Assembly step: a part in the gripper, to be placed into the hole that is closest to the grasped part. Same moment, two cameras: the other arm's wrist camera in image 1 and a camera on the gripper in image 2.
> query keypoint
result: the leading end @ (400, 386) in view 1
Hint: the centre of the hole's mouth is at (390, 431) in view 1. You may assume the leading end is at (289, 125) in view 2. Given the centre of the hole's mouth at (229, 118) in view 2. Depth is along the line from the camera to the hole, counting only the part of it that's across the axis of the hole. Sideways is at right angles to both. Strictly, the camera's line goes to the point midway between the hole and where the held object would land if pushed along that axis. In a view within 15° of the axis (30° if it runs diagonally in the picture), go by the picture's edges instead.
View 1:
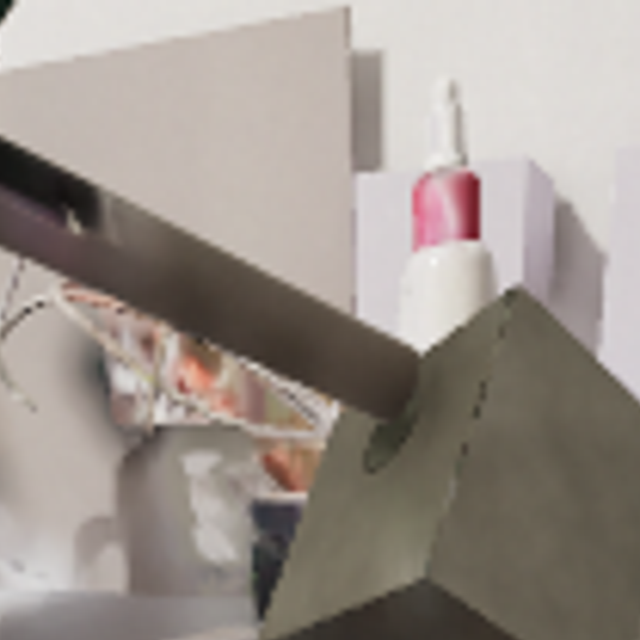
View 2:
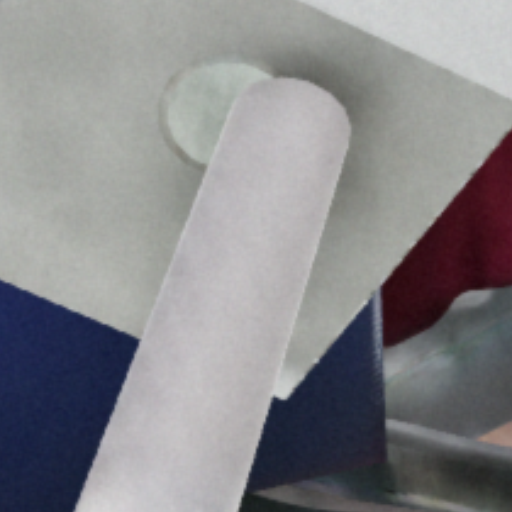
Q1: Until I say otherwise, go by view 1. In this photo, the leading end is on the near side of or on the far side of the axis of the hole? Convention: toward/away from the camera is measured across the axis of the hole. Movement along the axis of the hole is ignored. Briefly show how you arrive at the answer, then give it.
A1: View 1: leading end at (400, 386), hole at (390, 431)
View 2: leading end at (289, 125), hole at (229, 118)
Let g be the gap along the axis, d the offset away from view 1's camera, and s the offset downward in view 1
s ≈ -8.3 mm
In view 1 it looks 3.5 mm out along the axis: 0.94 g + 0.35 d + 0.01 s = 3.5
In view 2 it looks -0.3 mm out along the axis: 0.56 g - 0.69 d + 0.46 s = -0.3
Solving: g = 4.4 mm, d = -1.5 mm
Answer: near side
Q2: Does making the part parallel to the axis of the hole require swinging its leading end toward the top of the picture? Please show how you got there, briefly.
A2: Leading end at (400, 386)
50 mm back along its center line: (177, 278)
If it were straight, that would be at (197, 222)
The difference has a component of 57.2 px toward the bottom of the picture
At about 5.85 px/mm, that's 57.2 / 5.85 = 9.8 mm
Its rear end leans asin(9.8 / 50) = 11° that way, so its leading end points toward the top of the picture
Answer: no
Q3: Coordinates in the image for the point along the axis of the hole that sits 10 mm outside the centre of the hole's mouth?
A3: (355, 404)
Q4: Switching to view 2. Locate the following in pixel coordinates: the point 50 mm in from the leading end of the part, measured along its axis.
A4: (184, 430)
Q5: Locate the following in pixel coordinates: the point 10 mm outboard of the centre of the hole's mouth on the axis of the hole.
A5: (221, 161)
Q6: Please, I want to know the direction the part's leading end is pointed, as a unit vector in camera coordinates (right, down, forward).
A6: [0.34, -0.77, 0.54]
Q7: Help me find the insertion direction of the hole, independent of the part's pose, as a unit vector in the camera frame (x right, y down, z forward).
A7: [0.21, -0.70, 0.68]
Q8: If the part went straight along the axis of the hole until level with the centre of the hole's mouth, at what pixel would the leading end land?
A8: (292, 106)
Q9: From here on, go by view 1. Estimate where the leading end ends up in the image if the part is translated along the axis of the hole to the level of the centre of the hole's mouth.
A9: (415, 398)
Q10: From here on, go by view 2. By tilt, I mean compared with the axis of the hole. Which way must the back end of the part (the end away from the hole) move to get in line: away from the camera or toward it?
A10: Toward it
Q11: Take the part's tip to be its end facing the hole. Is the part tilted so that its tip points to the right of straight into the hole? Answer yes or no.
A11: yes
